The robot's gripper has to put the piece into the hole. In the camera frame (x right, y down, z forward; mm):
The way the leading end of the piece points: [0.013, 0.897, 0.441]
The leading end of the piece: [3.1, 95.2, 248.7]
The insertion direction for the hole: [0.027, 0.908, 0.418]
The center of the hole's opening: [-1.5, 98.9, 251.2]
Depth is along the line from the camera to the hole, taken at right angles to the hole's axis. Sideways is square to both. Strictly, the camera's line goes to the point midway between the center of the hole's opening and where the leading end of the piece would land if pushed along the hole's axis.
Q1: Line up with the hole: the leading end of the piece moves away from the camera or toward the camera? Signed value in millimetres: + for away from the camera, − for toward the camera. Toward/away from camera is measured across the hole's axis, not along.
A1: 0.8

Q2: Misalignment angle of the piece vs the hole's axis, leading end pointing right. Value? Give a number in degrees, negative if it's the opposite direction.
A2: -1

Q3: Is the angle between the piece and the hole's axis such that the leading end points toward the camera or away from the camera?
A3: away

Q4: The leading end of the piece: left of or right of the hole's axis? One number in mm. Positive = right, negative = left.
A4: 4.7
